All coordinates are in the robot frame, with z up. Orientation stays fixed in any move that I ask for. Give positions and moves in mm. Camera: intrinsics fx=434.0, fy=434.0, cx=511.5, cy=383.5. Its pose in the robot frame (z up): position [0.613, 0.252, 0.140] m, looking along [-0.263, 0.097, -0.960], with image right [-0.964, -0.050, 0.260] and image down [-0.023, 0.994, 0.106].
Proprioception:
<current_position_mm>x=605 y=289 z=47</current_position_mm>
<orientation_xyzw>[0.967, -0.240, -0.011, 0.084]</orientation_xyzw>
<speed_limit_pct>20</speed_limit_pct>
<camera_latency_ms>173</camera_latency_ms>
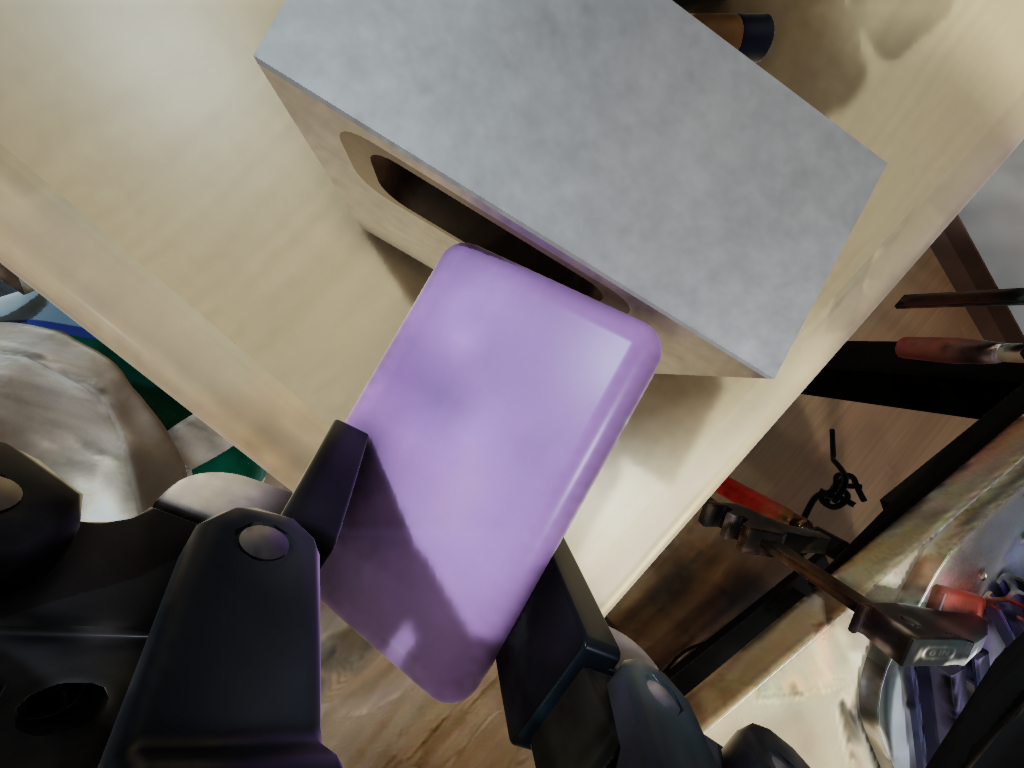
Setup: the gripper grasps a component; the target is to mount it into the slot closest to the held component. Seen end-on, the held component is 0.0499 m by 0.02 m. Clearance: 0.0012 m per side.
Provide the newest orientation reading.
[0.967, -0.240, -0.011, 0.084]
